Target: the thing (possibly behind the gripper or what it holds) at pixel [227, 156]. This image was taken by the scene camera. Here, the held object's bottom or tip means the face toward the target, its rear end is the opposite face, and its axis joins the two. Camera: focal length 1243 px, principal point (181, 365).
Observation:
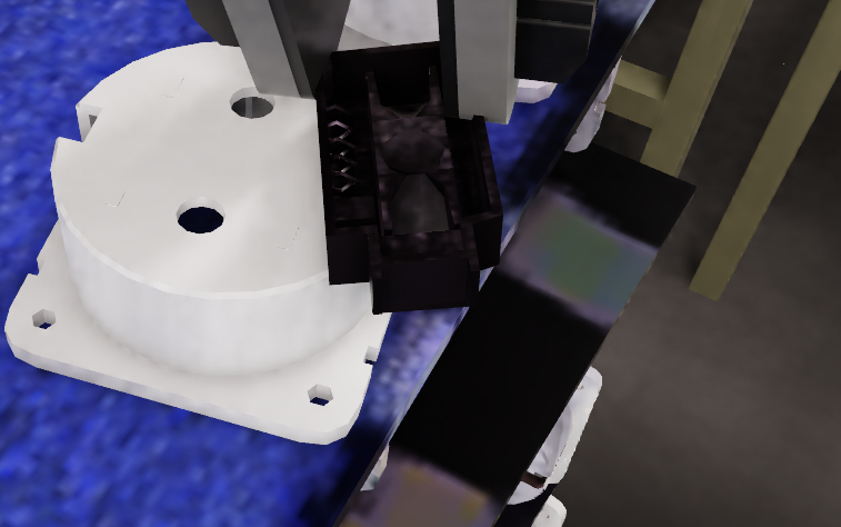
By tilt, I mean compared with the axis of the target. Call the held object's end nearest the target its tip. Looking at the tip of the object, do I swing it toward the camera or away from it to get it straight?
Away
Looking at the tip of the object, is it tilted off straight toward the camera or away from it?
Toward
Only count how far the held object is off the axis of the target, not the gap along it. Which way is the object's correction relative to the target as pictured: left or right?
Left
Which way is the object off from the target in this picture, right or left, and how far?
Right, 20.2 mm
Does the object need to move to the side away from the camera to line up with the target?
Yes
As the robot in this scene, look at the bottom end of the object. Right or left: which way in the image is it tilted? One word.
right
